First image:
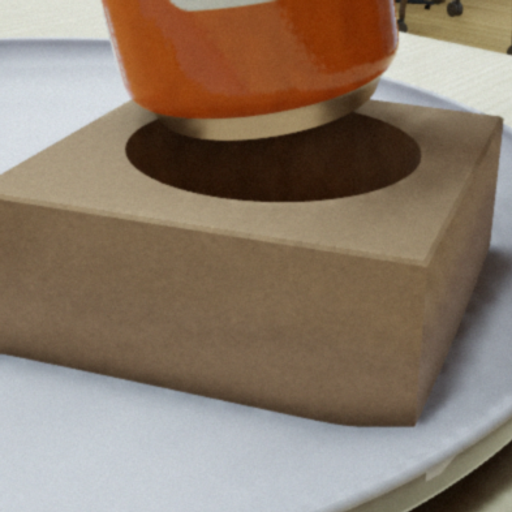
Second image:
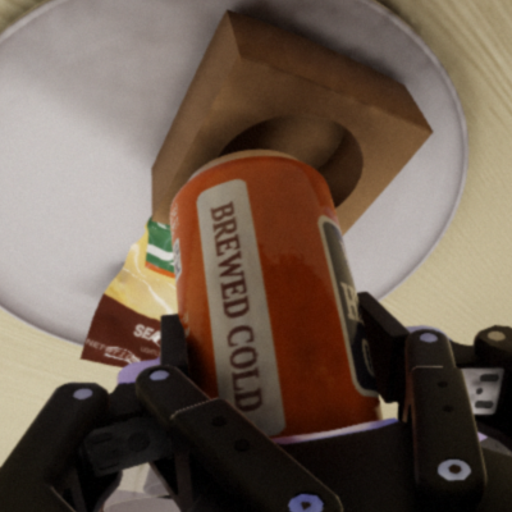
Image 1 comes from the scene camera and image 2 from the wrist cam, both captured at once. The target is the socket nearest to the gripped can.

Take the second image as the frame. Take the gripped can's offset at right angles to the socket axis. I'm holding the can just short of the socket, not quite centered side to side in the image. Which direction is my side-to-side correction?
Rightward.
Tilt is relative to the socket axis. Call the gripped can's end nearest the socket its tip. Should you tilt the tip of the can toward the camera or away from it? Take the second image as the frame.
away
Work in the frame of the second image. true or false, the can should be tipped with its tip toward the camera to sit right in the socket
false
